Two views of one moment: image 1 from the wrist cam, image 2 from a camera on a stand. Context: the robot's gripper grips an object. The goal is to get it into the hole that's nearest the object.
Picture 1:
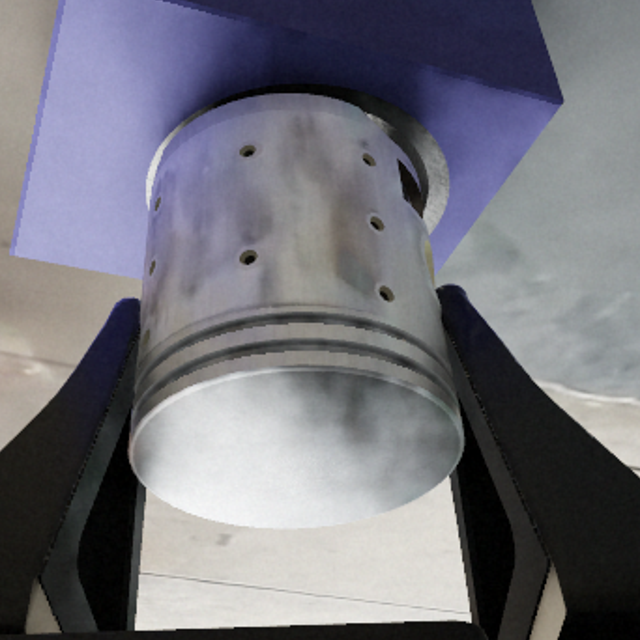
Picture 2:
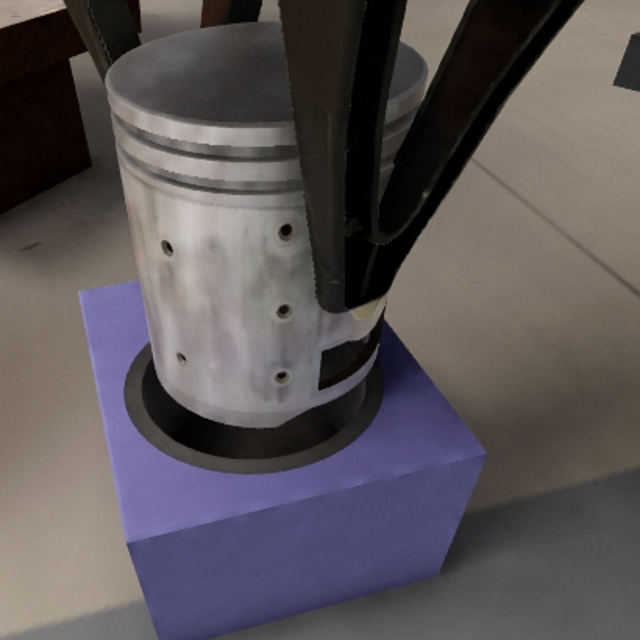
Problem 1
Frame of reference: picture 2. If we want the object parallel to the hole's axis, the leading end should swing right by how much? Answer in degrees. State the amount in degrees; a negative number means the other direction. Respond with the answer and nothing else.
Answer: 1
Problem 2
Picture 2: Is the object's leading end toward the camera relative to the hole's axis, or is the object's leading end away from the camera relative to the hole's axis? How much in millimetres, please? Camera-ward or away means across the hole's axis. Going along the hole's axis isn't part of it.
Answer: 5.4 mm away
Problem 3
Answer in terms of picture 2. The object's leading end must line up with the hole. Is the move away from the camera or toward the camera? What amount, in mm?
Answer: 5.4 mm toward
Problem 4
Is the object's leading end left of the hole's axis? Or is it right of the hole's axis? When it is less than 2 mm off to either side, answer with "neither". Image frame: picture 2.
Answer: right
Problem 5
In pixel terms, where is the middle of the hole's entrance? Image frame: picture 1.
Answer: (297, 199)
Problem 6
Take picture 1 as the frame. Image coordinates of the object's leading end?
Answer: (285, 194)
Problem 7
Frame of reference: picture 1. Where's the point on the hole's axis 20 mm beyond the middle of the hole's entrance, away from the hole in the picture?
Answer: (300, 273)
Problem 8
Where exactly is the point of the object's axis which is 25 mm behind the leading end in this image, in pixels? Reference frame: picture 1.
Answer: (289, 292)
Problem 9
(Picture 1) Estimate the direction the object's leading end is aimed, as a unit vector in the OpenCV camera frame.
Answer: [-0.03, -0.74, 0.68]
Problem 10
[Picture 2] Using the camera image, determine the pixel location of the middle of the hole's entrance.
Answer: (252, 377)
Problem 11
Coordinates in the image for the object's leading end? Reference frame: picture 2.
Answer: (264, 351)
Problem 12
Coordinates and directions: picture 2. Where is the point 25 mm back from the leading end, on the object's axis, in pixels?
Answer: (264, 254)
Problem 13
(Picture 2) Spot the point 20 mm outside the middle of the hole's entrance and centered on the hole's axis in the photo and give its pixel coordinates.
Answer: (250, 305)
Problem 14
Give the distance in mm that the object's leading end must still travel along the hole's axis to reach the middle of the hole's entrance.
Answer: 3.8 mm
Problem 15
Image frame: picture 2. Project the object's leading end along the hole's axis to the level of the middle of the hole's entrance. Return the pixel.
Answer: (264, 363)
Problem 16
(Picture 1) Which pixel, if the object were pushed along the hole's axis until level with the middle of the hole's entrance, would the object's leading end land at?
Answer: (284, 181)
